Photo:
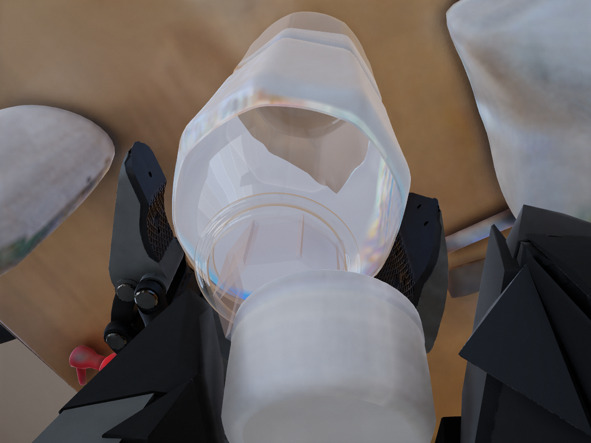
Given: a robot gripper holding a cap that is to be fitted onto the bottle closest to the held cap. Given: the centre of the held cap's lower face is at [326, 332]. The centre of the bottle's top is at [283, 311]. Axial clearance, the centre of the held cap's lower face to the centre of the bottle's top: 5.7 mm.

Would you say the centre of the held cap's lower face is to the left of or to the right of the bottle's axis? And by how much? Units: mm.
right, 7.3 mm
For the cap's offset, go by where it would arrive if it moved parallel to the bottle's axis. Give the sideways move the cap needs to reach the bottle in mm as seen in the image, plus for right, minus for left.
-7.3 mm
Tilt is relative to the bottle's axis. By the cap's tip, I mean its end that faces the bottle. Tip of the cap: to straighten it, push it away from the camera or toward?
Away
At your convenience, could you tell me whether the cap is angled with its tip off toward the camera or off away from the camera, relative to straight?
Toward
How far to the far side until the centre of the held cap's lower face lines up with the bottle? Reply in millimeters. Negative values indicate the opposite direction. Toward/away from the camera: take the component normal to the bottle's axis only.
0.8
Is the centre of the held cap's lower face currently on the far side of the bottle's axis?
no
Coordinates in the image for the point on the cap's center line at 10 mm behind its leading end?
[326, 389]
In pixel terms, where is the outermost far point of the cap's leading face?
[321, 383]
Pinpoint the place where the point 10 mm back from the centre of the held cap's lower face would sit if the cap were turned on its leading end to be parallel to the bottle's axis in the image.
[326, 380]
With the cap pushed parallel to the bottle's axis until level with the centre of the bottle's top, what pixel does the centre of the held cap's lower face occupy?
[326, 310]
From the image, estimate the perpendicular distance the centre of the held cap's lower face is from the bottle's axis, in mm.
7.4 mm
